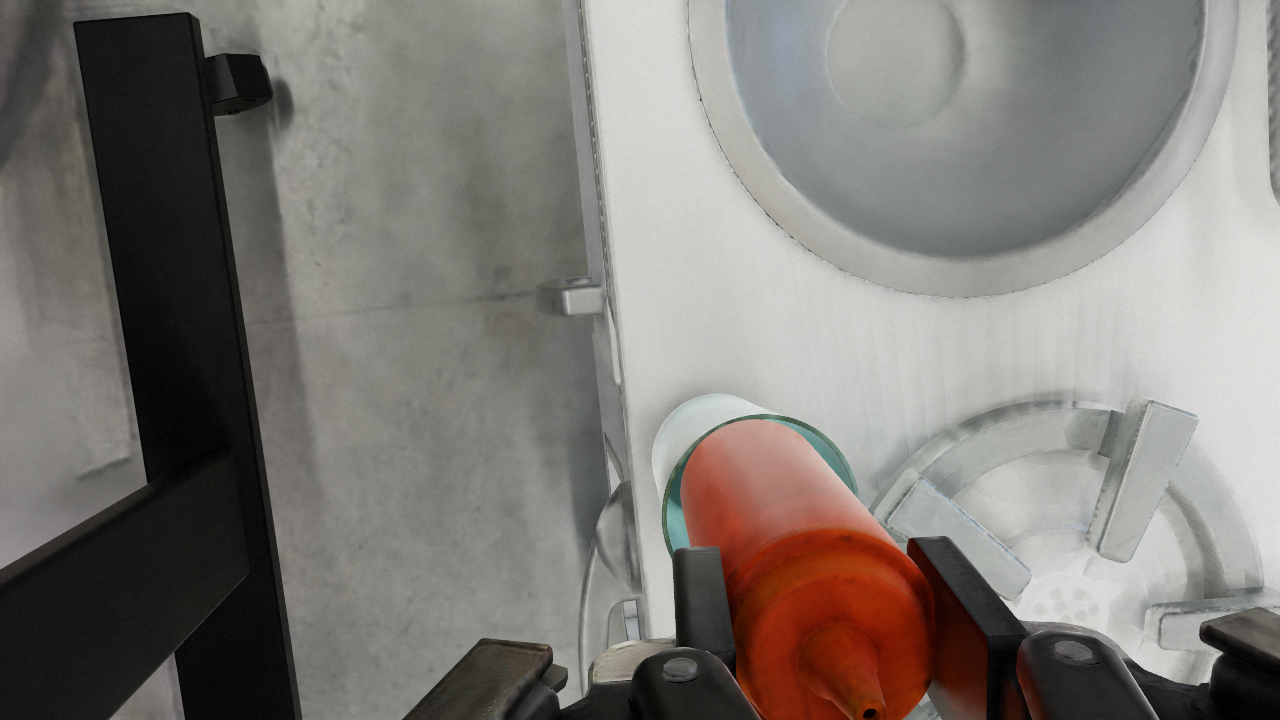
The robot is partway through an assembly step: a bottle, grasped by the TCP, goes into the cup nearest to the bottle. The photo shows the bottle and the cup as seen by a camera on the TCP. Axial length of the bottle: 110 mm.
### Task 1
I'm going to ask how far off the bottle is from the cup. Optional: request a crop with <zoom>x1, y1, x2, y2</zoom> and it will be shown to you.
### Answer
<zoom>530, 270, 980, 720</zoom>
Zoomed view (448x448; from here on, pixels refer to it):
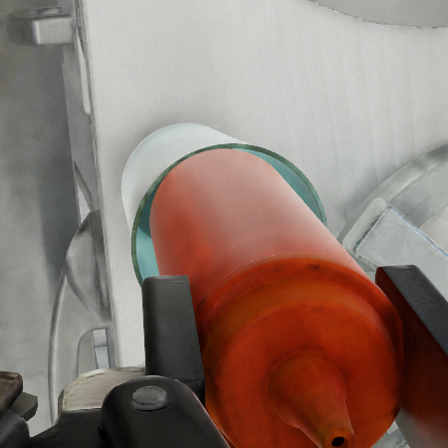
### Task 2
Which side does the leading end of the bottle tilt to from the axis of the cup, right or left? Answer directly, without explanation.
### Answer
Right
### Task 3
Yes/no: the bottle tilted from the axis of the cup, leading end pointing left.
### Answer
No
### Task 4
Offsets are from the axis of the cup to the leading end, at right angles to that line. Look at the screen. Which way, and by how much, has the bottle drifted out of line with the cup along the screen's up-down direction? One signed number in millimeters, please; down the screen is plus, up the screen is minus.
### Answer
-6.0 mm
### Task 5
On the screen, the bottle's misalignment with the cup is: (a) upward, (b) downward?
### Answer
(a) upward
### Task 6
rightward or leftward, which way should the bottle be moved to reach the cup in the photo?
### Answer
rightward
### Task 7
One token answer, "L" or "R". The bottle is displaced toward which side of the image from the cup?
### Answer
L
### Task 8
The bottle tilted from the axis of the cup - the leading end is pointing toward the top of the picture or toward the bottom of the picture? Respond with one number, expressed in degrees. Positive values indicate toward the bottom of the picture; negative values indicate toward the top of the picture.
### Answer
-2
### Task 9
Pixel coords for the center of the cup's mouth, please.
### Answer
x=230, y=242
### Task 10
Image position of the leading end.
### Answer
x=222, y=219
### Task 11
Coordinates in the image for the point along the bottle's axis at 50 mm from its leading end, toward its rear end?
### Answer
x=258, y=292
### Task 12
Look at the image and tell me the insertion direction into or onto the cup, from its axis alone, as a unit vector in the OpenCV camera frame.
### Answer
[-0.09, -0.11, 0.99]
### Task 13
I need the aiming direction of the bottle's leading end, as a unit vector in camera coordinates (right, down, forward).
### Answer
[-0.03, -0.15, 0.99]
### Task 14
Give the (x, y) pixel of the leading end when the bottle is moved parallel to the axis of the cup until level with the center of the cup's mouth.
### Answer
x=221, y=218
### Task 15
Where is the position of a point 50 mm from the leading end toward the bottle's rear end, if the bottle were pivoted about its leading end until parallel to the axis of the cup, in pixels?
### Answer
x=274, y=282
